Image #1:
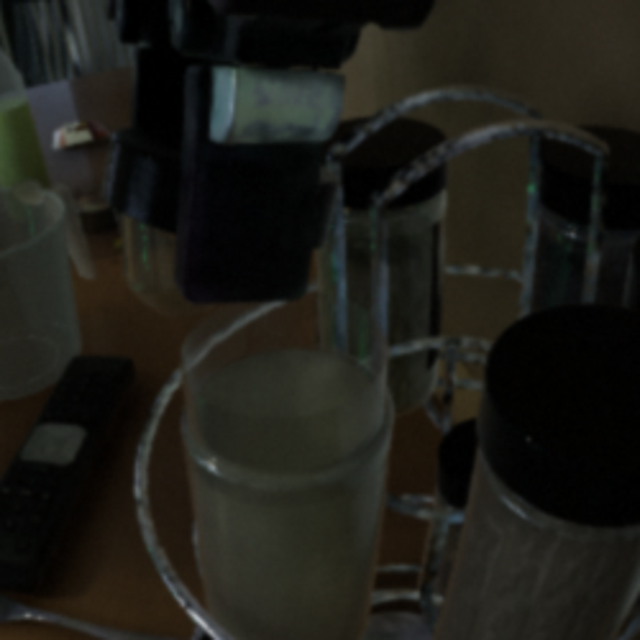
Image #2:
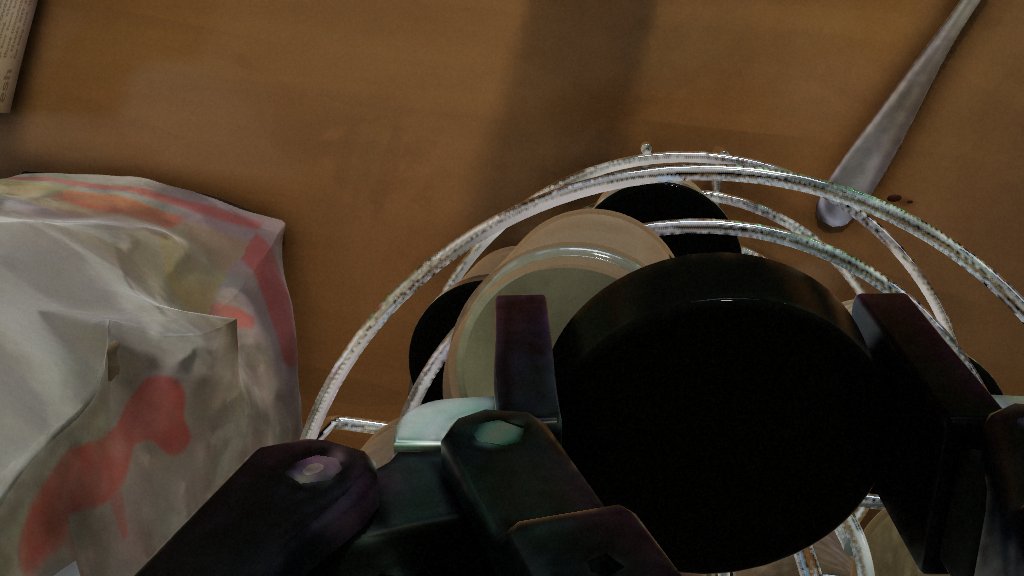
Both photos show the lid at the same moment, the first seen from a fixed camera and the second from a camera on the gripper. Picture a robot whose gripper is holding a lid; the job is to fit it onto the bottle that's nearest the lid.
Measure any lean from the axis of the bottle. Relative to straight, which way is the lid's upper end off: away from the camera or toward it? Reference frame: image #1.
Its upper end is off away from the camera.

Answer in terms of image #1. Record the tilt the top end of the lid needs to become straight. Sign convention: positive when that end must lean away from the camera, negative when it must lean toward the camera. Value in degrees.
-11.8°

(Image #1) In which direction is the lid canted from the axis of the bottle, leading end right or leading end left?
Left

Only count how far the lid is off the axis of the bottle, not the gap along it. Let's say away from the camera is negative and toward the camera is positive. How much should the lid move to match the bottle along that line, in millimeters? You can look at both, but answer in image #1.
+18.4 mm

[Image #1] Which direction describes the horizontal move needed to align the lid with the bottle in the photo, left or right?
Right

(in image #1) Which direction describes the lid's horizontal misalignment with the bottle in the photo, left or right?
Left

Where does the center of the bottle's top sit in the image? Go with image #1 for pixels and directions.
(286, 404)

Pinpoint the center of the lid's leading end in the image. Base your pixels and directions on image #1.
(215, 213)

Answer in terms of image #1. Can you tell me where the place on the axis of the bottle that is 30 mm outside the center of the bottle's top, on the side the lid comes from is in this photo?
(276, 271)

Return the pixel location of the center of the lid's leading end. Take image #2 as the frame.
(704, 393)

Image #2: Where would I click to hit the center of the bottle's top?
(571, 371)

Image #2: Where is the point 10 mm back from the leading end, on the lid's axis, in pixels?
(714, 438)

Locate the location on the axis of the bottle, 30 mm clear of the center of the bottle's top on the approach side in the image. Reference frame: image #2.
(559, 416)

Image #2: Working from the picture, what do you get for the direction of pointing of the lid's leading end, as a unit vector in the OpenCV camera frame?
[0.00, -0.51, 0.86]

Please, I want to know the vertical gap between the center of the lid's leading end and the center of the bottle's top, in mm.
34.0

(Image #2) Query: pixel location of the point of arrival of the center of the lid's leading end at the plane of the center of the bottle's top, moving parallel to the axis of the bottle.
(694, 345)

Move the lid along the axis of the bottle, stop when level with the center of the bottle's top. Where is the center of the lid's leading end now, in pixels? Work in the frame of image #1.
(233, 354)

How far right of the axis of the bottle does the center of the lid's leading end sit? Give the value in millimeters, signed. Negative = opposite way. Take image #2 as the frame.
+20.4

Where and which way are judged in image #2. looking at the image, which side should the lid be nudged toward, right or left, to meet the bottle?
left

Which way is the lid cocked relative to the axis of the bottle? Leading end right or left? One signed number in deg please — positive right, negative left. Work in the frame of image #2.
-5.7

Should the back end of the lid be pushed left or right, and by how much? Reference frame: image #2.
Left, 5.7°
